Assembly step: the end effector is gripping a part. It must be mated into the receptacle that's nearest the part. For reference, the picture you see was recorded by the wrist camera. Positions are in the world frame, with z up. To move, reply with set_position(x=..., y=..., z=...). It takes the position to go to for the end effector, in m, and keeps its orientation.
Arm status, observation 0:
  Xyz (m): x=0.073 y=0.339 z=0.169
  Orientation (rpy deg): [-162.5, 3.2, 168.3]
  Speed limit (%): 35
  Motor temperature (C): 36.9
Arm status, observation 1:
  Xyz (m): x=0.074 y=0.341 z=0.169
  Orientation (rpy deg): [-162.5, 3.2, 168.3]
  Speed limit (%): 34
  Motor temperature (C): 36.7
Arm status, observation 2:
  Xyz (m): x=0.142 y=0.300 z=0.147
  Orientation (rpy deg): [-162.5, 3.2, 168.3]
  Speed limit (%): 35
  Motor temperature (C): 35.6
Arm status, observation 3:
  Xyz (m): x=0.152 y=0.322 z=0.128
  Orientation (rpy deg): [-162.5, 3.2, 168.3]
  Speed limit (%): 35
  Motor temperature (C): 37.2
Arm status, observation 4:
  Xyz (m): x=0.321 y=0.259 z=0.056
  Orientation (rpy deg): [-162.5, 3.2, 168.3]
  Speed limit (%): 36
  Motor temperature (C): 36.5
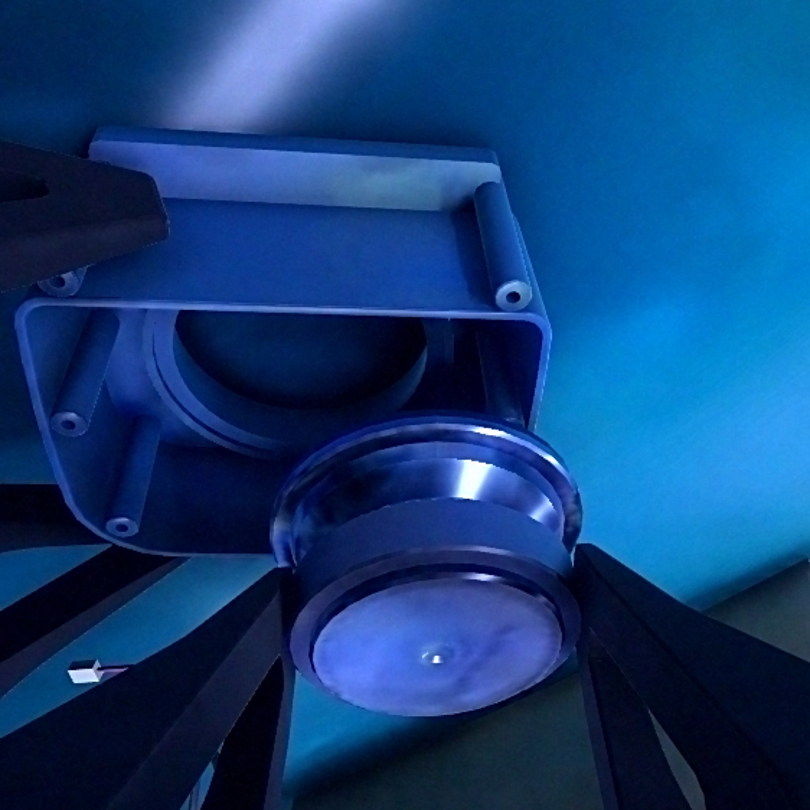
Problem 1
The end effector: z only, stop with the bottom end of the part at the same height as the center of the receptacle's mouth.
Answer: set_position(x=0.321, y=0.259, z=0.049)
